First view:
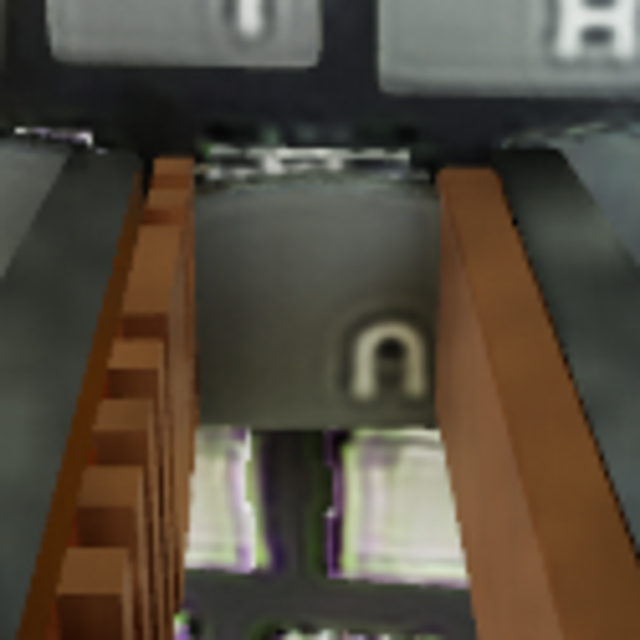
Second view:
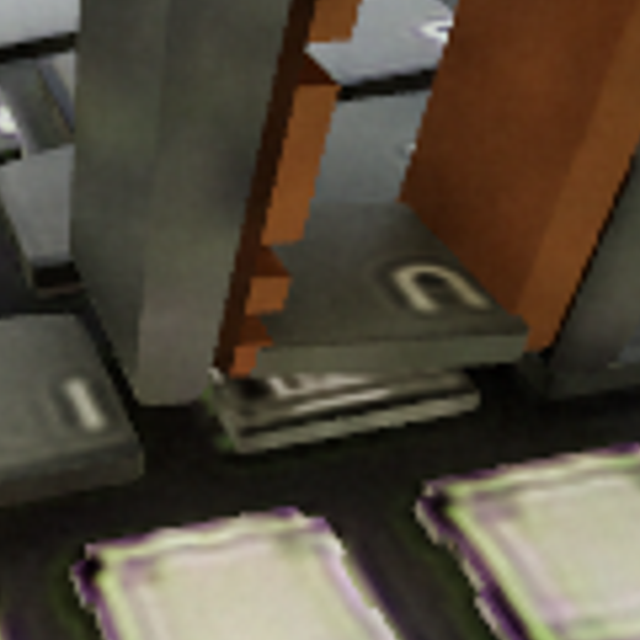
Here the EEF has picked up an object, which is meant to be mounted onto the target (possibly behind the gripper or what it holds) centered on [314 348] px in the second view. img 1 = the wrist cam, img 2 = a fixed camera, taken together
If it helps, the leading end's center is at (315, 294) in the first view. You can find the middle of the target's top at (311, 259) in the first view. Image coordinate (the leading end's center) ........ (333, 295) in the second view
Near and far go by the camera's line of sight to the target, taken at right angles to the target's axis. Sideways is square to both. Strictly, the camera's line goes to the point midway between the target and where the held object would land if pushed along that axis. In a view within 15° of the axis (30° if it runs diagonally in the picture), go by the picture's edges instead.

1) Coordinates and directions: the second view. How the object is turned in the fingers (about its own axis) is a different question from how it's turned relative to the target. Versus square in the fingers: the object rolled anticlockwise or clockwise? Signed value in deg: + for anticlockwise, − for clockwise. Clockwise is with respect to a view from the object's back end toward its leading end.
-1
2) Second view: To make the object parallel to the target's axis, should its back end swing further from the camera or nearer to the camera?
nearer
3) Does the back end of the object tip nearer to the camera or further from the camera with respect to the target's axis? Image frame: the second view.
further
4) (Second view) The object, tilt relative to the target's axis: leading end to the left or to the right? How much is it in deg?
left, 6 degrees
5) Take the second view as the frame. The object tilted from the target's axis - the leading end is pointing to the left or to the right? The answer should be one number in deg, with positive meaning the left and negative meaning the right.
6
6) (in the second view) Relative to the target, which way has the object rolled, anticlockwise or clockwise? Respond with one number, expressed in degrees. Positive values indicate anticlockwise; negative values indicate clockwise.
-2
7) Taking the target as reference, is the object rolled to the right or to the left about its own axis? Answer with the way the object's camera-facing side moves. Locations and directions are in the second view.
left
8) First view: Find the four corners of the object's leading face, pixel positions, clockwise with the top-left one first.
(179, 169), (457, 172), (443, 410), (182, 409)
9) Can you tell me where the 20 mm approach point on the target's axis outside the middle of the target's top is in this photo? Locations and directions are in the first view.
(264, 485)
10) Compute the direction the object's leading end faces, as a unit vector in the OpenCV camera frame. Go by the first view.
[-0.01, -0.30, 0.95]
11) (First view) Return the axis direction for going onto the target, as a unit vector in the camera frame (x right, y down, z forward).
[0.11, -0.33, 0.94]
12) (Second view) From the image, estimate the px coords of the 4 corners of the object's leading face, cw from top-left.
(168, 238), (406, 225), (524, 361), (246, 378)
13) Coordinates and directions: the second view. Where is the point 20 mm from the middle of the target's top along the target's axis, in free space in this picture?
(360, 25)
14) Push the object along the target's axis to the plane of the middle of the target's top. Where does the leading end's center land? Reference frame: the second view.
(325, 346)
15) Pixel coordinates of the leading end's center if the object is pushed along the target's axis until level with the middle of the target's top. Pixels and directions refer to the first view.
(322, 260)
